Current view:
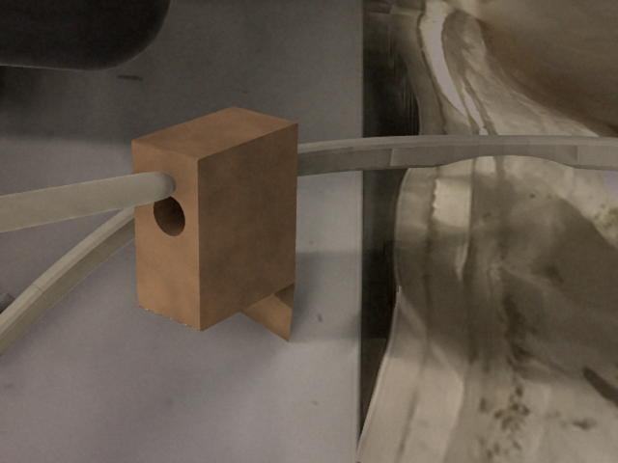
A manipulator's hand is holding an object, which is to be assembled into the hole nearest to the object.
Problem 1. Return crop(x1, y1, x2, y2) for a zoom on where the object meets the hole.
crop(70, 100, 240, 270)
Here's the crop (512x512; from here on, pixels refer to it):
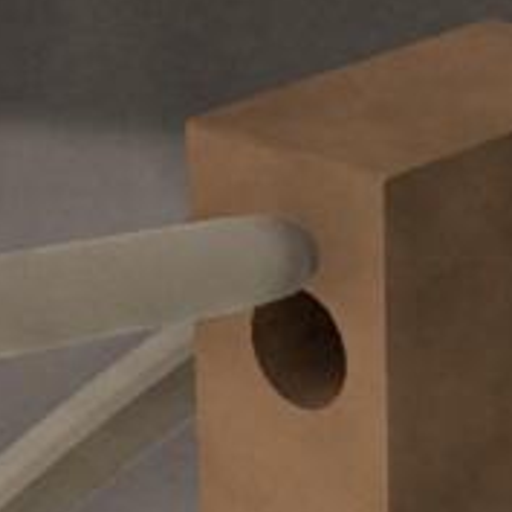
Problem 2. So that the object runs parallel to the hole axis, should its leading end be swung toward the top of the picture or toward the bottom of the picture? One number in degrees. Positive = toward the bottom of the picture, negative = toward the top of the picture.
-7
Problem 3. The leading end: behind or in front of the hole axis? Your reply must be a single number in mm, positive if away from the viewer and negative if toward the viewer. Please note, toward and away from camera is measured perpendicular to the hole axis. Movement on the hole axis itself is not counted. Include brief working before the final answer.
Leading end at [302, 251], hole at [298, 347]
Gap along the axis ≈ 0.7 mm
Pushed straight in, it lands at [309, 249]
Its miss has a component of 46.9 px toward the viewer
Scale that way ≈ 8.48 px/mm
Offset = 46.9 / 8.48 = 5.5 mm
=> -5.5
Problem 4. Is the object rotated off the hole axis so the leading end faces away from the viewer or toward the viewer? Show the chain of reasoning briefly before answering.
Leading end at [302, 251]
20 mm back along its center line: [128, 283]
If it were straight, that would be at [117, 323]
The difference has a component of 22.5 px toward the viewer
At about 8.64 px/mm, that's 22.5 / 8.64 = 2.6 mm
Its tail end leans asin(2.6 / 20) = 7° that way, so its leading end points away from the viewer
=> away
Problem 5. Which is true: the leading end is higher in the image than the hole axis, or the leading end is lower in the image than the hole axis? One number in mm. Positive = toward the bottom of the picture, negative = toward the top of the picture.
-6.9
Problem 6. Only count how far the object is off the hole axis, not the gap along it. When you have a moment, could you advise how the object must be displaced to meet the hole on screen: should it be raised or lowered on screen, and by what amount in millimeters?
Lowered, 6.9 mm
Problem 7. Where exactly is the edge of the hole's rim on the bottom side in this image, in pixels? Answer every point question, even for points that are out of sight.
[323, 409]
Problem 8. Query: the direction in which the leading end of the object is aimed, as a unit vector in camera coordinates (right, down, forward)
[0.55, -0.15, 0.82]
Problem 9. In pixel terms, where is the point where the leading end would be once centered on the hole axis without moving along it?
[292, 350]
